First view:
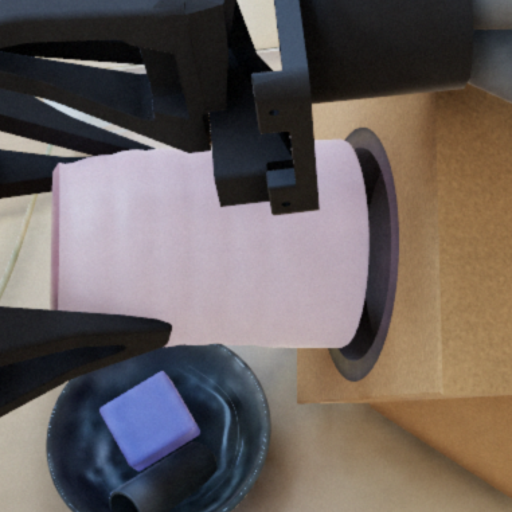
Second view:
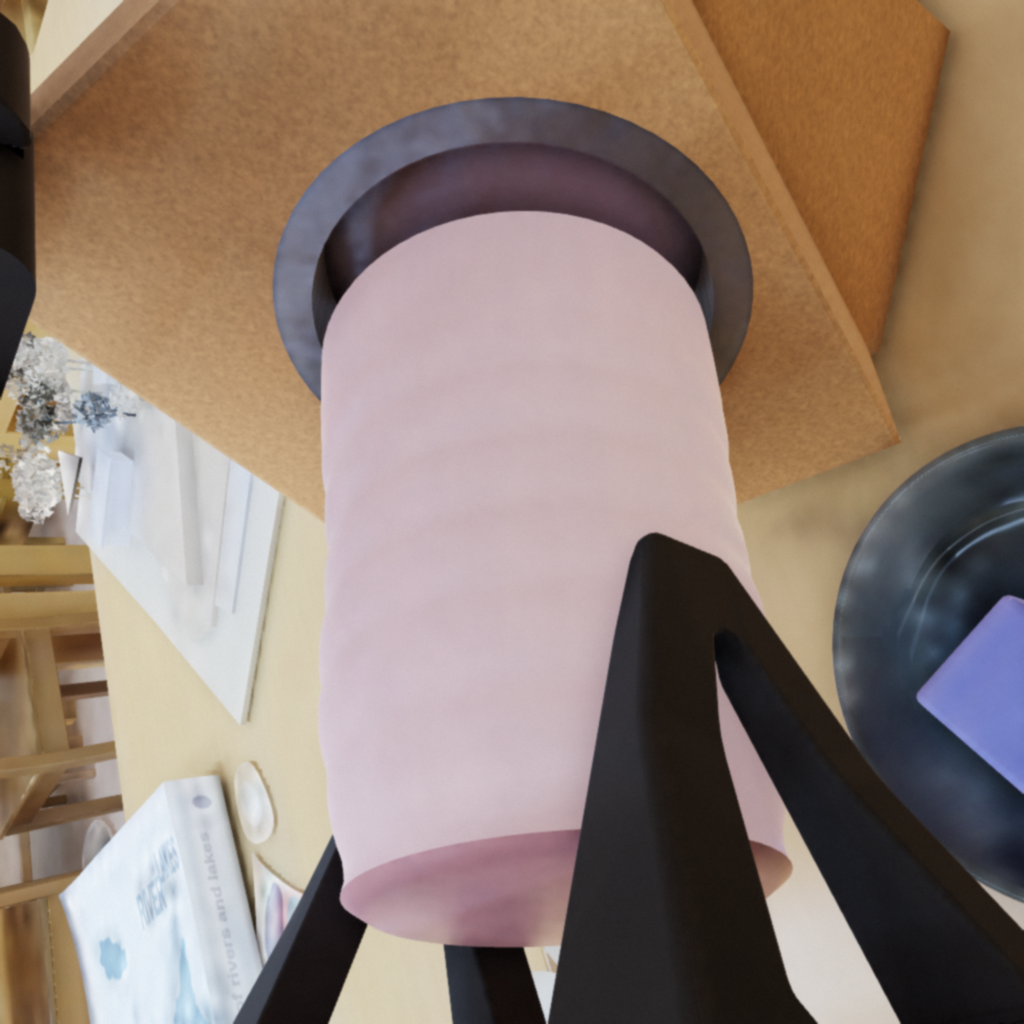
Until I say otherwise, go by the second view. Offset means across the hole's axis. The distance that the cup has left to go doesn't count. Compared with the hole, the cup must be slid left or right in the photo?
Left

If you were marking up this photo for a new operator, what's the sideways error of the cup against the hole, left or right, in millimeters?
Right, 1 mm

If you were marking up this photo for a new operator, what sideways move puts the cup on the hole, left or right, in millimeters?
Left, 1 mm

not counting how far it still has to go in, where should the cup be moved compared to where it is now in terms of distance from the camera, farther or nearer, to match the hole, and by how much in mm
nearer, 9 mm

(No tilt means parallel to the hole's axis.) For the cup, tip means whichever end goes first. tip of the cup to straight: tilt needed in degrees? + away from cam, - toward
+2°

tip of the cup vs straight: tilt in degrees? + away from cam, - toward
-2°

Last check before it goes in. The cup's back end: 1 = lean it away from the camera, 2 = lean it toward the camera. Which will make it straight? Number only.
2

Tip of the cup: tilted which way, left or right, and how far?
3° to the left
